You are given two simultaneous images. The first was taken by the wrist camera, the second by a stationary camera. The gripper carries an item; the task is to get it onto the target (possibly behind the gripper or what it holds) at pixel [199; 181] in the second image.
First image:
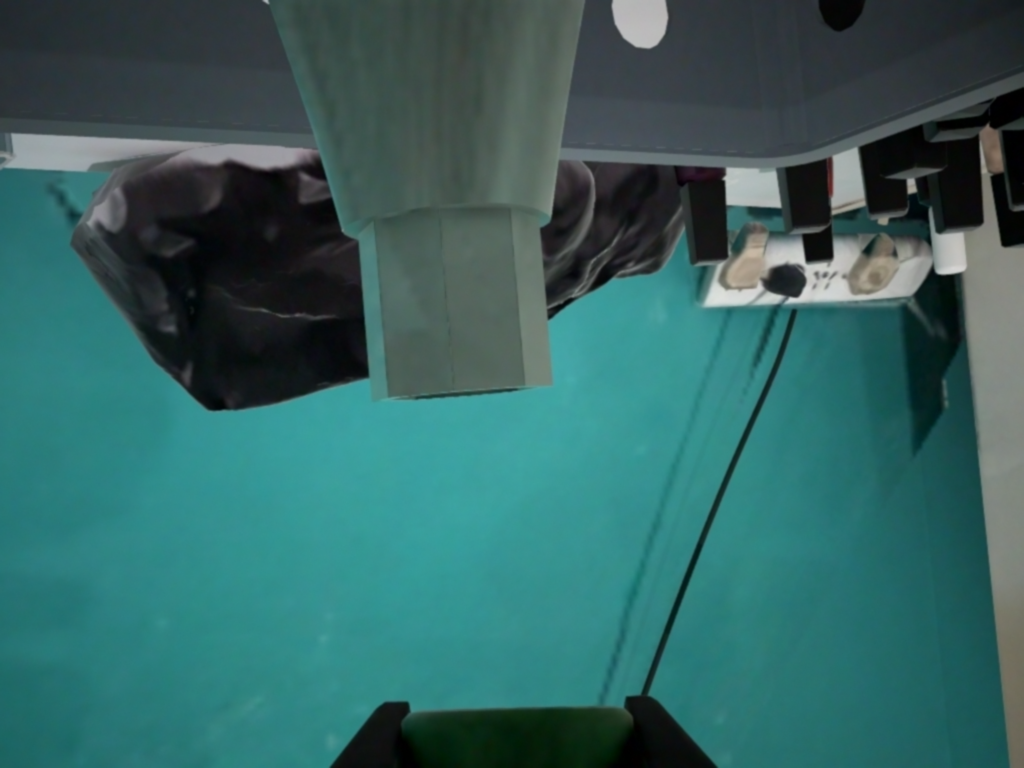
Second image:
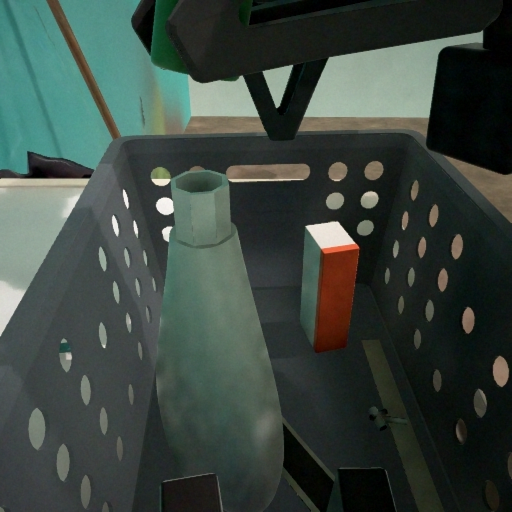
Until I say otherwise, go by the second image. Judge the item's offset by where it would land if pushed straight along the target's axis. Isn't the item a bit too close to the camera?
Yes
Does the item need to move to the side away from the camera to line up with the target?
Yes
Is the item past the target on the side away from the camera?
No
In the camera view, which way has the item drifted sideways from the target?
To the right
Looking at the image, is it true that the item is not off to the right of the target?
No
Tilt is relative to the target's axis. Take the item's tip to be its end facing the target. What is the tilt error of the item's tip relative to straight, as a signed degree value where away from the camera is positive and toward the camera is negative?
-9°
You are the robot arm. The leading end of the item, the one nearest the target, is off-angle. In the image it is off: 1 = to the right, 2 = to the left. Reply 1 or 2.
2
